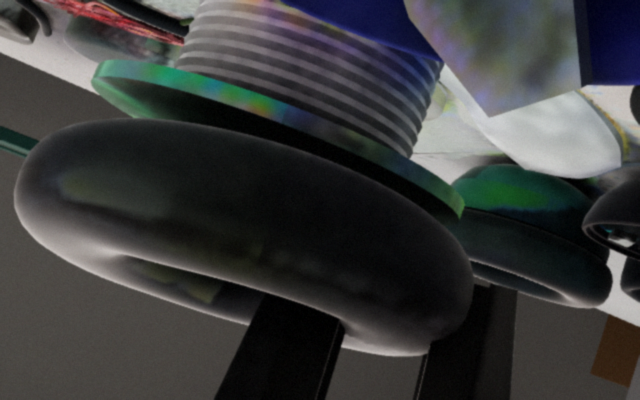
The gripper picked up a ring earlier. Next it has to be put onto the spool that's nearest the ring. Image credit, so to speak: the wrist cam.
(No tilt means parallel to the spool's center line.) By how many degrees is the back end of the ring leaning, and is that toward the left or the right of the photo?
3.7°, toward the right.
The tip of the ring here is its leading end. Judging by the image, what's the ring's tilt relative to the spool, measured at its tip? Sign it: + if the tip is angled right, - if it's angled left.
-3.7°
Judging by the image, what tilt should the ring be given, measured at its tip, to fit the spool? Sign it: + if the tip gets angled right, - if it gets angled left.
3.7°
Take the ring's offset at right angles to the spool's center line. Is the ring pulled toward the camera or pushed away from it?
pushed
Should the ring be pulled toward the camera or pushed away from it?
pulled
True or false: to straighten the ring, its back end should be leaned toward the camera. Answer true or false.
false
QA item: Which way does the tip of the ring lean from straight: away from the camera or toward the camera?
The tip leans 8.7° away from the camera.
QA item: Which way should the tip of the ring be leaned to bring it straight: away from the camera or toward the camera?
The tip should be leaned 8.7° toward the camera.
